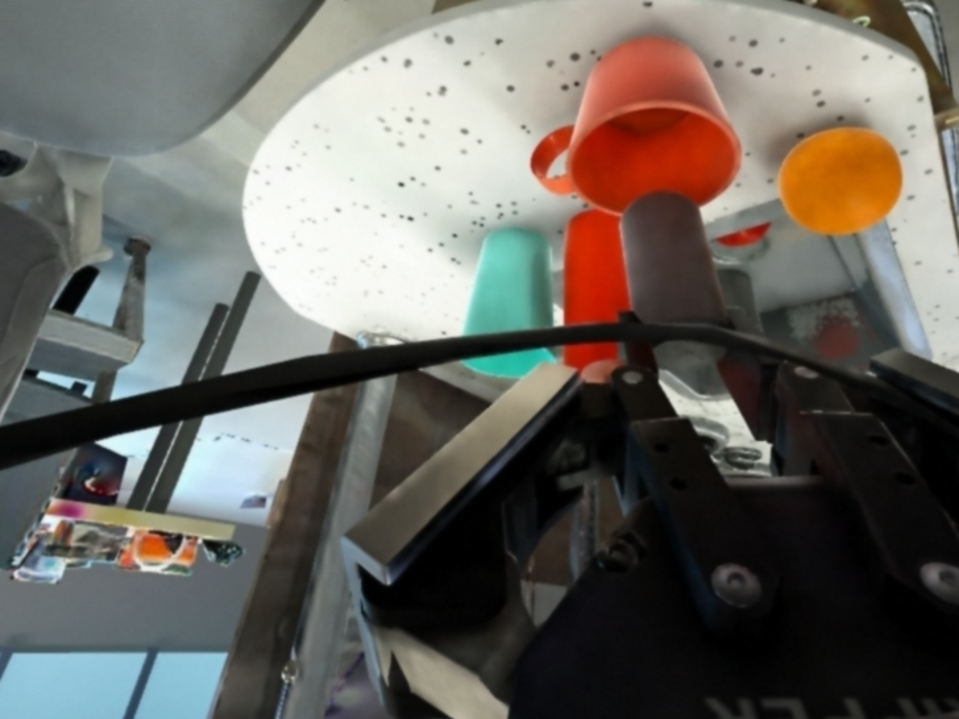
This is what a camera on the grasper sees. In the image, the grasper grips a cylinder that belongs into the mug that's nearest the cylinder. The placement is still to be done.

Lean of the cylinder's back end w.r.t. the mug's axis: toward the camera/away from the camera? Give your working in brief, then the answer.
If it were straight, the cylinder would be seen about 52° from end-on
It's seen about 50° from end-on
Its back end leans 52 - 50 = 2° toward the camera, so its leading end points away from the camera
Answer: Toward
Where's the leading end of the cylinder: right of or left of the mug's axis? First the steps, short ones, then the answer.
Leading end at (657, 213), mug at (651, 168)
Gap along the axis ≈ 9.6 mm
Pushed straight in, it lands at (656, 191)
Its miss has a component of 3.6 px right
Scale that way ≈ 2.94 px/mm
Offset = 3.6 / 2.94 = 1.2 mm
Answer: Right
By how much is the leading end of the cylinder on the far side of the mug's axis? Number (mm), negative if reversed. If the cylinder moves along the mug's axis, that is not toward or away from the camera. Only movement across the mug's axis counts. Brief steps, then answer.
Leading end at (657, 213), mug at (651, 168)
Gap along the axis ≈ 9.6 mm
Pushed straight in, it lands at (656, 191)
Its miss has a component of 23.6 px away from the camera
Scale that way ≈ 1.9 px/mm
Offset = 23.6 / 1.9 = 12.4 mm
Answer: +12.4
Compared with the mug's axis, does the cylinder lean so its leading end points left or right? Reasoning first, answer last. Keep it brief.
Leading end at (657, 213)
50 mm back along its center line: (683, 341)
If it were straight, that would be at (667, 346)
The difference has a component of 16.3 px right
At about 3.5 px/mm, that's 16.3 / 3.5 = 4.7 mm
Its back end leans asin(4.7 / 50) = 5° that way, so its leading end points left
Answer: Left
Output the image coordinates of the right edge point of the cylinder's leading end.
(694, 207)
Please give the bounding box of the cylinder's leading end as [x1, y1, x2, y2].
[622, 188, 694, 235]
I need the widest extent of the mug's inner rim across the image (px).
163
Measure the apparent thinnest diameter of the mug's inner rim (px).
108
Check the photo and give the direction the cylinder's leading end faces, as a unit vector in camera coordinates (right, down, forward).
[-0.02, -0.79, 0.61]
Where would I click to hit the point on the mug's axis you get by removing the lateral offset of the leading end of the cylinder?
(652, 190)
